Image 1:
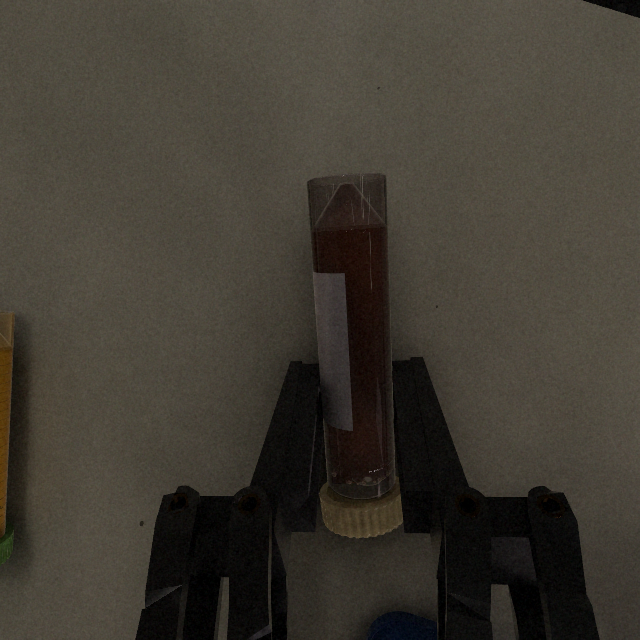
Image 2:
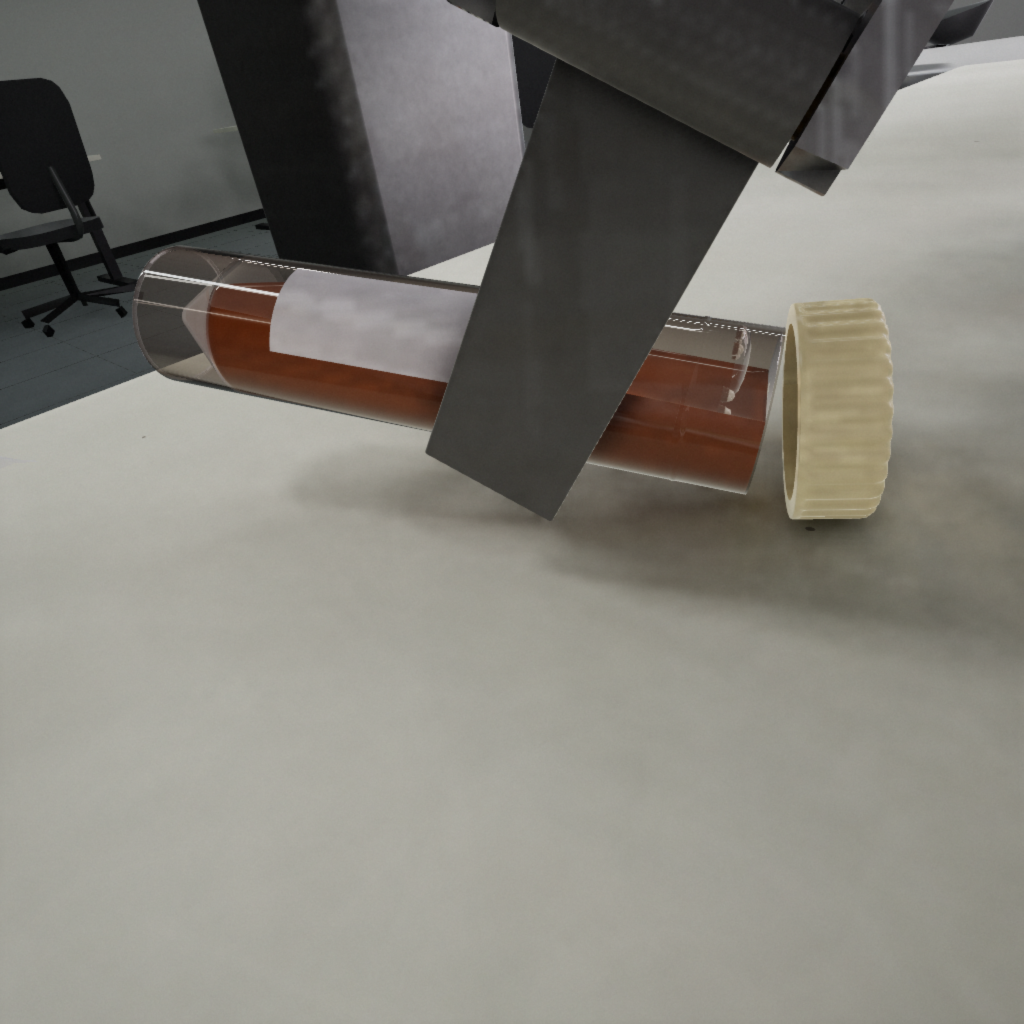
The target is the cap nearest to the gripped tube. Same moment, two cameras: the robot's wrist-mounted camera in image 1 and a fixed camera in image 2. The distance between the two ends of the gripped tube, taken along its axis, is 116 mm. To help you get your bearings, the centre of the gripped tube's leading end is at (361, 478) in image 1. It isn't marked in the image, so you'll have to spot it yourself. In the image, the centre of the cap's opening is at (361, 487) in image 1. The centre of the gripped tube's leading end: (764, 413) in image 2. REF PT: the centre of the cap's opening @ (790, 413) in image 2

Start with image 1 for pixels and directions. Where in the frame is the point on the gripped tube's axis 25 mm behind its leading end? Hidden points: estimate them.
(358, 421)

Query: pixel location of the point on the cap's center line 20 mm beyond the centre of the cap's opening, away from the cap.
(354, 439)

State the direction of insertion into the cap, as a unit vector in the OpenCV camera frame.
[0.13, 0.99, 0.02]

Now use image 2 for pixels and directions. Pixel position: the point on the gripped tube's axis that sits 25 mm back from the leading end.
(615, 387)

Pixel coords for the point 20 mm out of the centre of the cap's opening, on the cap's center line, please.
(664, 418)

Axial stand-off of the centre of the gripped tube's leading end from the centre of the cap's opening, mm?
4 mm

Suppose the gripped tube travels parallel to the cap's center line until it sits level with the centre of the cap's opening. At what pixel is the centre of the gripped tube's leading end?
(789, 412)

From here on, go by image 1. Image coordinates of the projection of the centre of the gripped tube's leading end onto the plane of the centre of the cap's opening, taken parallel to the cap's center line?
(362, 487)

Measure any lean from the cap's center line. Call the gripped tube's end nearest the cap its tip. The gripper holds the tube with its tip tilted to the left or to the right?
The tip is tilted to the left.

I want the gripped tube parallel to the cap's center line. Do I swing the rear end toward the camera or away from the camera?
Away

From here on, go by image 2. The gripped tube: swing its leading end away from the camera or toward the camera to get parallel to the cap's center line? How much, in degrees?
1 degree toward
